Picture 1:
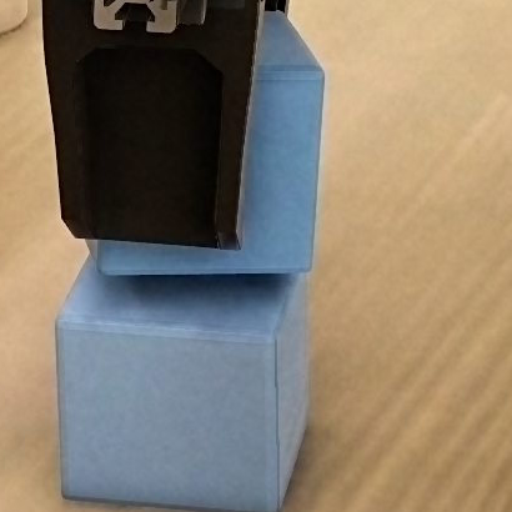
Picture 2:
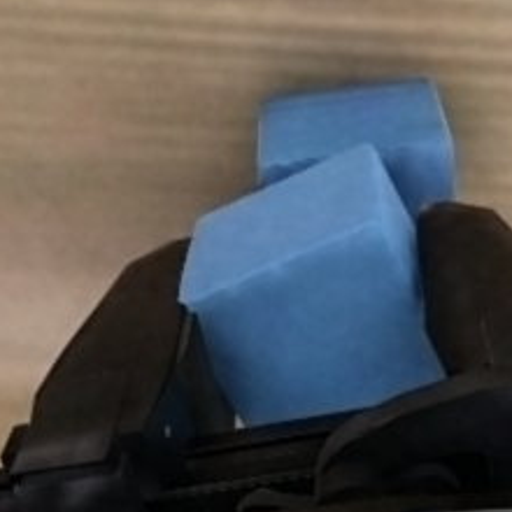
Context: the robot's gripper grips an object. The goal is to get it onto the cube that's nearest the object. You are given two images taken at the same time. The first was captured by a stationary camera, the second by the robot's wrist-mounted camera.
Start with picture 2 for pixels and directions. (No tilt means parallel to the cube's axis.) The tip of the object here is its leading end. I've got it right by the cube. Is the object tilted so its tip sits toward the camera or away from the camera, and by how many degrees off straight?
Tip away from the camera, 3°

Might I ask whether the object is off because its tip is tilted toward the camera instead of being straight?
No

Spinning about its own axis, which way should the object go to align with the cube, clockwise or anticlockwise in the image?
It should go clockwise.

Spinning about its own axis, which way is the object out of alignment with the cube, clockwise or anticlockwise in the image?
It's out anticlockwise.

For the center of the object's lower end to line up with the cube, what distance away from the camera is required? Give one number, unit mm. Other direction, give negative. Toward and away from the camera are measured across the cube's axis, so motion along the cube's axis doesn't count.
-1

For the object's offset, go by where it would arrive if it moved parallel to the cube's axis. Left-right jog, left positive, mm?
-6 mm
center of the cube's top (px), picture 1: (183, 278)
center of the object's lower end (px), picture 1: (187, 234)
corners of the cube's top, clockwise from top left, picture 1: (99, 227), (310, 241), (274, 332), (49, 316)
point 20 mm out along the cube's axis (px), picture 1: (181, 135)
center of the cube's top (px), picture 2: (363, 237)
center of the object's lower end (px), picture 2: (323, 257)
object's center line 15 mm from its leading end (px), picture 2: (321, 306)
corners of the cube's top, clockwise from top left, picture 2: (255, 163), (453, 141), (464, 307), (279, 328)
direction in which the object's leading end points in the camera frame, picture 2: [0.01, -0.36, 0.93]
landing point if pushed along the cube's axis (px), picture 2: (322, 246)
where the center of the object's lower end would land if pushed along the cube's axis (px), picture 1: (187, 258)

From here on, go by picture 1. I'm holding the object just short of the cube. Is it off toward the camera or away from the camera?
It's off away from the camera.
